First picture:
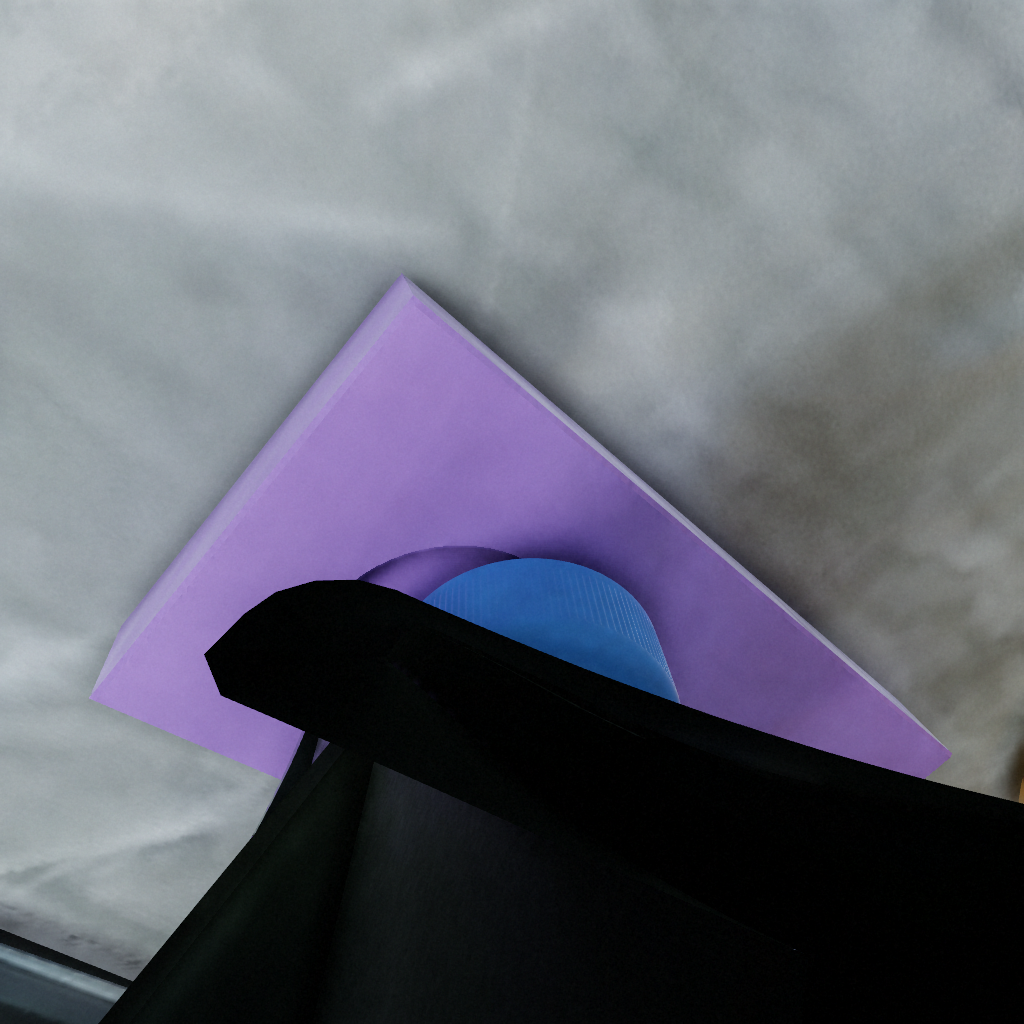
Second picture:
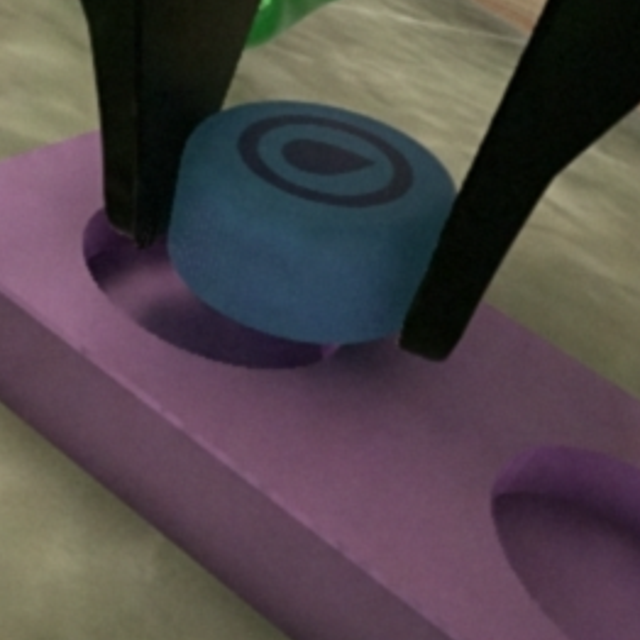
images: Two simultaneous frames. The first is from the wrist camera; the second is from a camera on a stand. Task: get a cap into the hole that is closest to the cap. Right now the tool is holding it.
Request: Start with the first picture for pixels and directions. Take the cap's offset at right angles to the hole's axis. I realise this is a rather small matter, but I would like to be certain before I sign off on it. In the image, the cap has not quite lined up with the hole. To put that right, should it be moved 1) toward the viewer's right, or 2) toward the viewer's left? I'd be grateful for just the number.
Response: 2

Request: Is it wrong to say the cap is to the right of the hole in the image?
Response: No

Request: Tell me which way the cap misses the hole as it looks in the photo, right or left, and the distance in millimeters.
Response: Right, 9.2 millimeters

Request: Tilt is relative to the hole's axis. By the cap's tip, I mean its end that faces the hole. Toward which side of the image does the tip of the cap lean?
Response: Right

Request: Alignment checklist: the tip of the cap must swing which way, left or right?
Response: left
